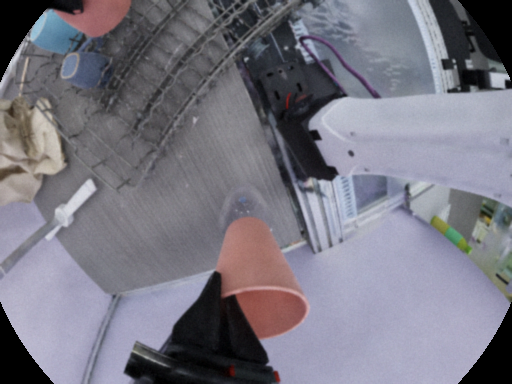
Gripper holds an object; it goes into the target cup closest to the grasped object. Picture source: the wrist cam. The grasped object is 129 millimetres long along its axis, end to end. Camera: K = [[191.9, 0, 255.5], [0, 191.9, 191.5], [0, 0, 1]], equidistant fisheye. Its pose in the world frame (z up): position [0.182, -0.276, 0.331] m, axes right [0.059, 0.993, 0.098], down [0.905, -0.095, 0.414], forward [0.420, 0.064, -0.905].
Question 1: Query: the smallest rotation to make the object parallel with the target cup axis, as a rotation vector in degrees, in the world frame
[0, 3, 0]

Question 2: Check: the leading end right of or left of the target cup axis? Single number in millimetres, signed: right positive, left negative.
1

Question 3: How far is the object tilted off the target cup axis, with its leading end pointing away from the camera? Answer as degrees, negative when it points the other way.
3

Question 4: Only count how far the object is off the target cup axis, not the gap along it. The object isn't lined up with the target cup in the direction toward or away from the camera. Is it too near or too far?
Too near

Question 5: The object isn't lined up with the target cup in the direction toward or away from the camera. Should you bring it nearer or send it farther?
Farther

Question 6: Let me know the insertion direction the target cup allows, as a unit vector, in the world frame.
[0.00, 0.00, -1.00]

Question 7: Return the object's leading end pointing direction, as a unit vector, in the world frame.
[0.06, 0.00, -1.00]

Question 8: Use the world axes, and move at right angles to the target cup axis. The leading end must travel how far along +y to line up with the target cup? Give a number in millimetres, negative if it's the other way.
-1

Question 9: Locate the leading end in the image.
[248, 235]

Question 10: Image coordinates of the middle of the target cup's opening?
[246, 224]

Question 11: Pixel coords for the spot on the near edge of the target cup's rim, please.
[243, 201]

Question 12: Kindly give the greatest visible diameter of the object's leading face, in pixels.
44

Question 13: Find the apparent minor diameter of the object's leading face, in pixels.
36

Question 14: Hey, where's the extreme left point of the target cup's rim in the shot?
[220, 226]

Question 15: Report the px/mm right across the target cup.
0.7

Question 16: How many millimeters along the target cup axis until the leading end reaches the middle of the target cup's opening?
Unclear from this far: about 29 to 59 mm. A closer look would settle it.

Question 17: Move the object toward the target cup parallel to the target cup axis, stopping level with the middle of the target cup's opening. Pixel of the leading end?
[246, 221]
